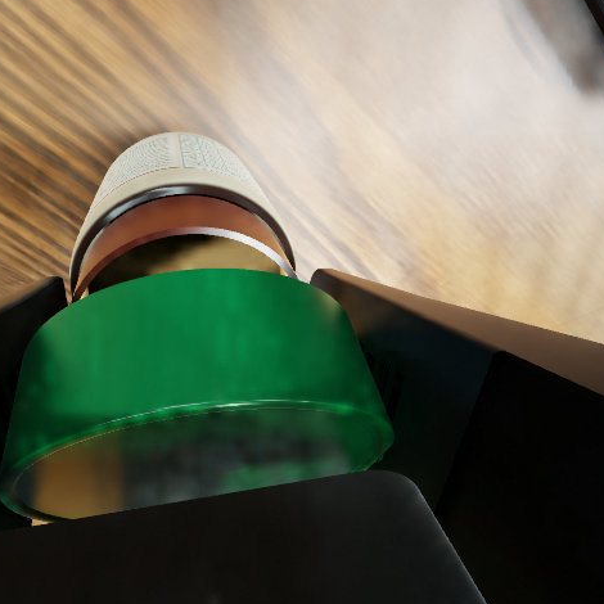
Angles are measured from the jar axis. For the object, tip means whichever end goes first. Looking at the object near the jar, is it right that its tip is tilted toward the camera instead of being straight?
Yes

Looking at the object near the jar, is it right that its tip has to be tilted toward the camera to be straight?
No

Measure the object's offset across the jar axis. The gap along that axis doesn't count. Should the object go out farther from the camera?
Yes

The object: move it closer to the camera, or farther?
Farther
